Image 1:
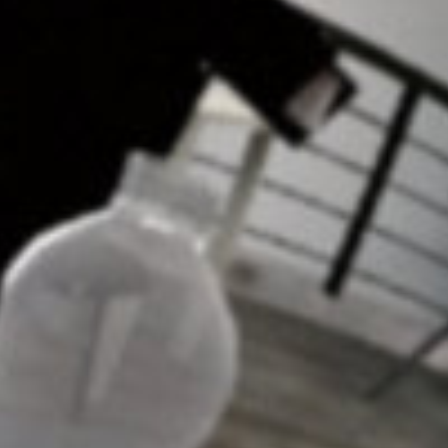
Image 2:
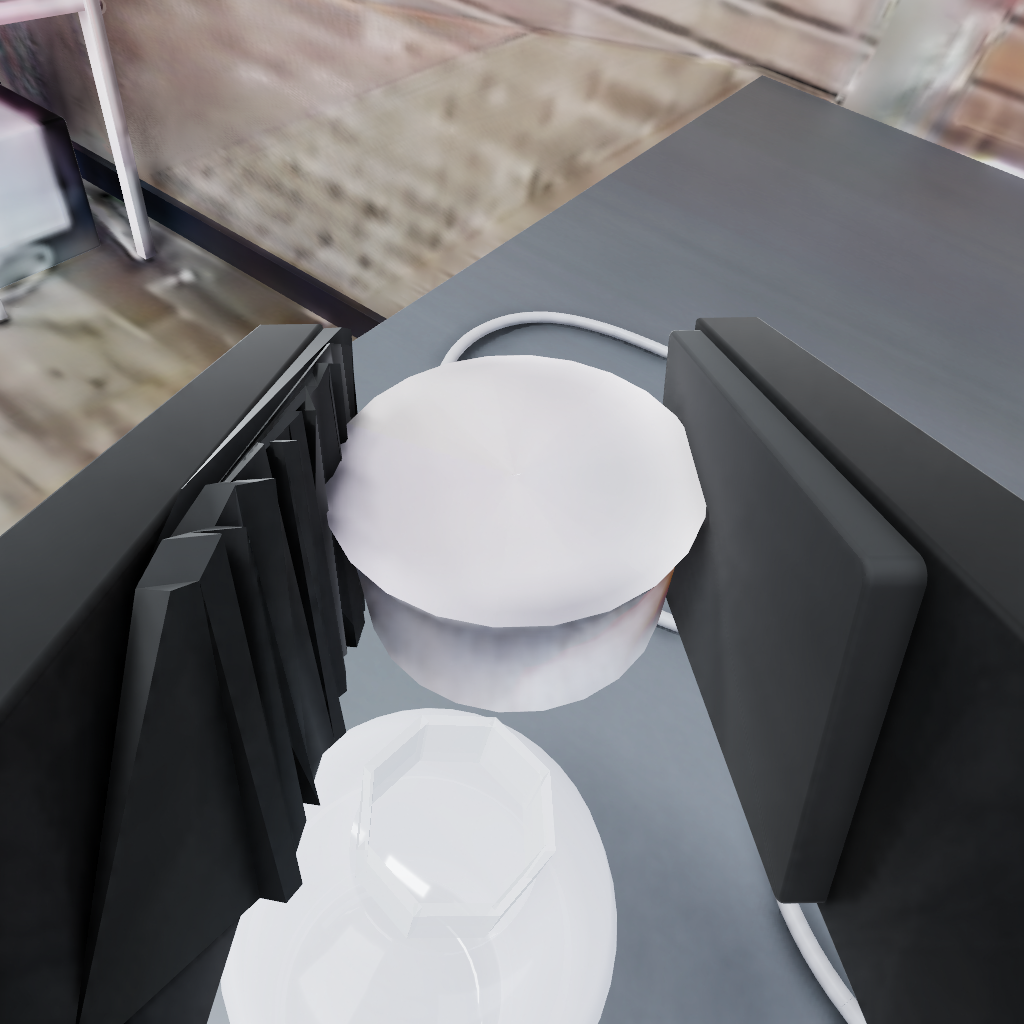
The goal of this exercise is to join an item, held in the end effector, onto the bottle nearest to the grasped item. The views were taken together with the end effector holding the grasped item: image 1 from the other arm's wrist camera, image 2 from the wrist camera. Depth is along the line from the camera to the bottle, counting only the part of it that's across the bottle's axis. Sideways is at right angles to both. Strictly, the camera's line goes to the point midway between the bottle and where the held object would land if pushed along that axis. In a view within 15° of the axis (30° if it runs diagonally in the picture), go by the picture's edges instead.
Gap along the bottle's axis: 0.0310 m
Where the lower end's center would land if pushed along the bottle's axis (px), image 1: (223, 197)
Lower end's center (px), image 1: (258, 98)
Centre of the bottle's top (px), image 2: (458, 807)
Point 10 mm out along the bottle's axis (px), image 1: (188, 141)
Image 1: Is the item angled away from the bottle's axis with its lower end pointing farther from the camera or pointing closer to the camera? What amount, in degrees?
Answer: 9° closer
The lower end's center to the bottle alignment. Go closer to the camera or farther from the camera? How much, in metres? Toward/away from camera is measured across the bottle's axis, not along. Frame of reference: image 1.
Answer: 0.0056 m farther
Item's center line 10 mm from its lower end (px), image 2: (515, 515)
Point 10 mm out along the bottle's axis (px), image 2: (468, 779)
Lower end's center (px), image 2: (514, 577)
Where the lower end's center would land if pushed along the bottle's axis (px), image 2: (477, 703)
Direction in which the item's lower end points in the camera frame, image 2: [0.00, 0.67, 0.74]
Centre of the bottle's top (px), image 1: (177, 172)
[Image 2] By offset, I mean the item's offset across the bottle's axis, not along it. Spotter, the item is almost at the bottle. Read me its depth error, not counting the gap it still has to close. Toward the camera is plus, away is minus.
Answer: -14.3 mm
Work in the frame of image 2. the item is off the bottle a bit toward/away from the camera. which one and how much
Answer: away, 14.3 mm
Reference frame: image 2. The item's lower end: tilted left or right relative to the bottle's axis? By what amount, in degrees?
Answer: 10° right
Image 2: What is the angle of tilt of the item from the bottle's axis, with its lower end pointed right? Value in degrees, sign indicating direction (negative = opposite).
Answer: +10
